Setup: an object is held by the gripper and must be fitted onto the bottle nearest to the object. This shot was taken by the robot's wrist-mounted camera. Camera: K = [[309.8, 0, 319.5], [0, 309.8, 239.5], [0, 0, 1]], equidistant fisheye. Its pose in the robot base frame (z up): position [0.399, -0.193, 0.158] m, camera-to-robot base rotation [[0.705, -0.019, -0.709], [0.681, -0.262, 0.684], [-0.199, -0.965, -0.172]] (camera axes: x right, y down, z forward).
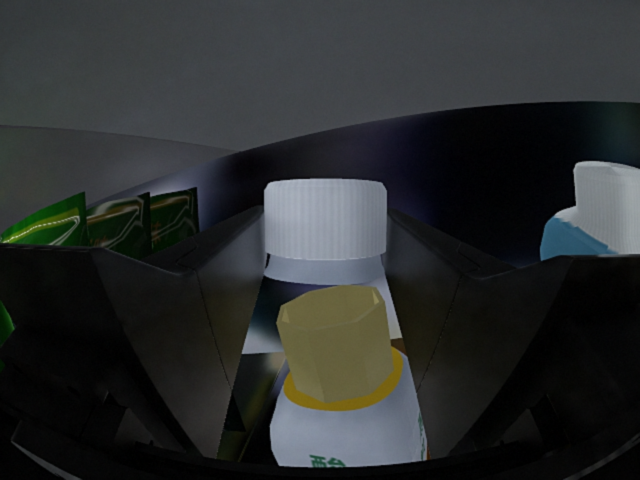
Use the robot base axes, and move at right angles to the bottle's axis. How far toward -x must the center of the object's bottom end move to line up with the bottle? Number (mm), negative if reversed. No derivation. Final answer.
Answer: -7.9
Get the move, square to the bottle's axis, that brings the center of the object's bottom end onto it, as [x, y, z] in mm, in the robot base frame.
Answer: [7.9, -8.6, 0.0]
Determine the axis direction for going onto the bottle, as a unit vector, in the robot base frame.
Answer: [0.00, 0.00, -1.00]
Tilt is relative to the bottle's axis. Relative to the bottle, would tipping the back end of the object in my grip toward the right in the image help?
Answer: No
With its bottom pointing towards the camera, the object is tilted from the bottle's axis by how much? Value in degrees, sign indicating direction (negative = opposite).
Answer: 4
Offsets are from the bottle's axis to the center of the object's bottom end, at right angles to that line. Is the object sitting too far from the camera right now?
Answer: Yes
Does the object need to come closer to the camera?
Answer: Yes.
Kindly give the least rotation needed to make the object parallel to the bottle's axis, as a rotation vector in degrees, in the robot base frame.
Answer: [11, -5, 0]
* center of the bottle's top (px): [329, 304]
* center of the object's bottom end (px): [325, 270]
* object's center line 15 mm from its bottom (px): [325, 221]
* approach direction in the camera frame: [0.20, 0.96, 0.17]
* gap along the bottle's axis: 6.7 mm
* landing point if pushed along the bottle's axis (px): [329, 290]
